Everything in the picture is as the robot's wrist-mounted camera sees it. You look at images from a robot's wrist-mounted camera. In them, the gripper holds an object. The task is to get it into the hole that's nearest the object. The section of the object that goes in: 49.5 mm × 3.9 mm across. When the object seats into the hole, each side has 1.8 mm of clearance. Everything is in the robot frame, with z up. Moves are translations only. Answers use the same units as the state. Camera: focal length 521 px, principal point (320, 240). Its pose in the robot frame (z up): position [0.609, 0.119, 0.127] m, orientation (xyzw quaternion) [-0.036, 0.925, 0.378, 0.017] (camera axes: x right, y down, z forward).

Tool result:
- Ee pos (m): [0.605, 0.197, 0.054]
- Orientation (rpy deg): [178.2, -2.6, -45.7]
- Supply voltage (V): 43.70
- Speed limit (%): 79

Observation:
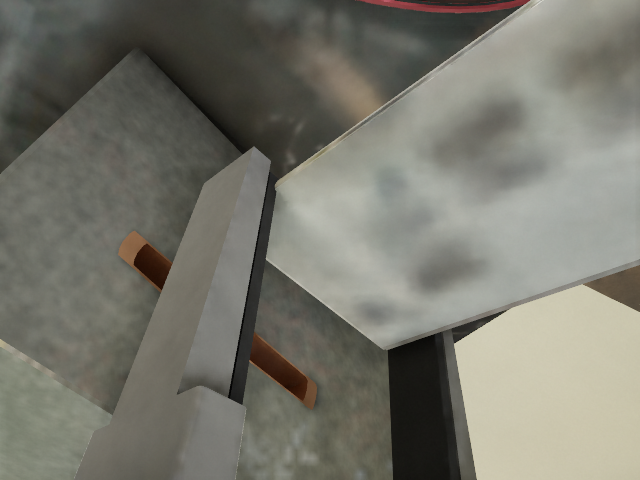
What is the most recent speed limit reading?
79%
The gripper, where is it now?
[0.605, 0.197, 0.054]
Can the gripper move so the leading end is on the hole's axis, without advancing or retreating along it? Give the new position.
[0.607, 0.195, 0.057]
